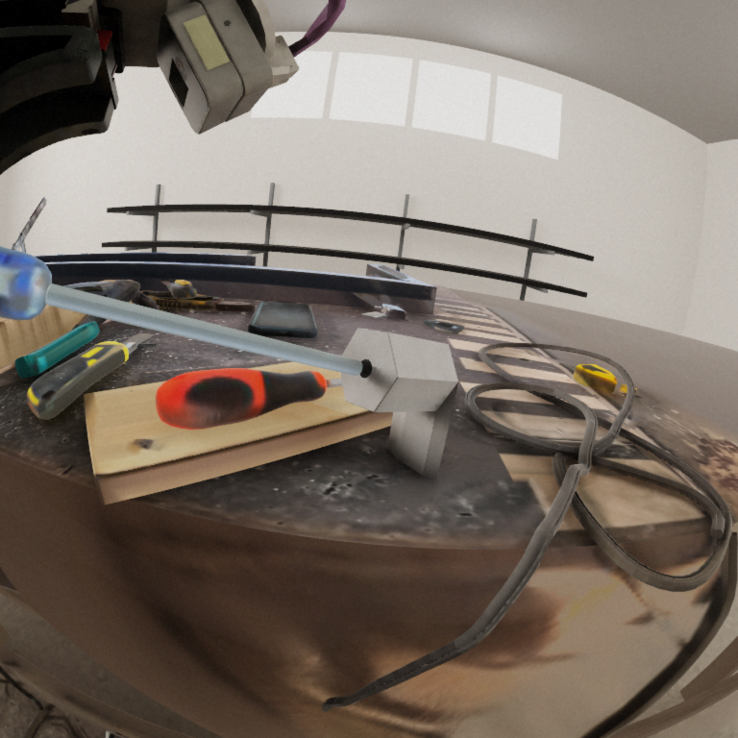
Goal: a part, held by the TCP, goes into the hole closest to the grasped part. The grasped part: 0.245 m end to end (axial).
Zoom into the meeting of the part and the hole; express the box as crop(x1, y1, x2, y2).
crop(310, 320, 410, 420)
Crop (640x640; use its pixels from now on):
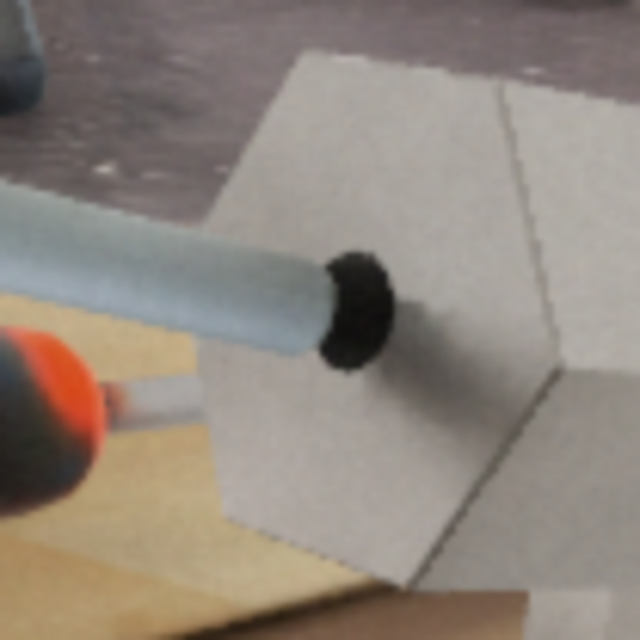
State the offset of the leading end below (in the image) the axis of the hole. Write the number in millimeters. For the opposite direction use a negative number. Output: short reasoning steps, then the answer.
Leading end at (316, 312), hole at (351, 310)
Gap along the axis ≈ 3.4 mm
Pushed straight in, it lands at (352, 315)
Its miss has a component of 4.2 px down in the image
Scale that way ≈ 14.27 px/mm
Offset = 4.2 / 14.27 = 0.3 mm
Final answer: 0.3
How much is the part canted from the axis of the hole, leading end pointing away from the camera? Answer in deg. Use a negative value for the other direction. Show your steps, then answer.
If it were straight, the part would be seen about 48° from end-on
It's seen about 58° from end-on
Its tail end leans 58 - 48 = 10° away from the camera, so its leading end points toward the camera
Final answer: -10
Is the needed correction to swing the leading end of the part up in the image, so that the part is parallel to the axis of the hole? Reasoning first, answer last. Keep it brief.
Leading end at (316, 312)
20 mm back along its center line: (63, 249)
If it were straight, that would be at (83, 291)
The difference has a component of 40.0 px up in the image
At about 15.51 px/mm, that's 40.0 / 15.51 = 2.6 mm
Its tail end leans asin(2.6 / 20) = 7° that way, so its leading end points down in the image
Final answer: Yes
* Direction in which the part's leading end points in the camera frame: [0.81, 0.20, 0.55]
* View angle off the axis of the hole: 48°
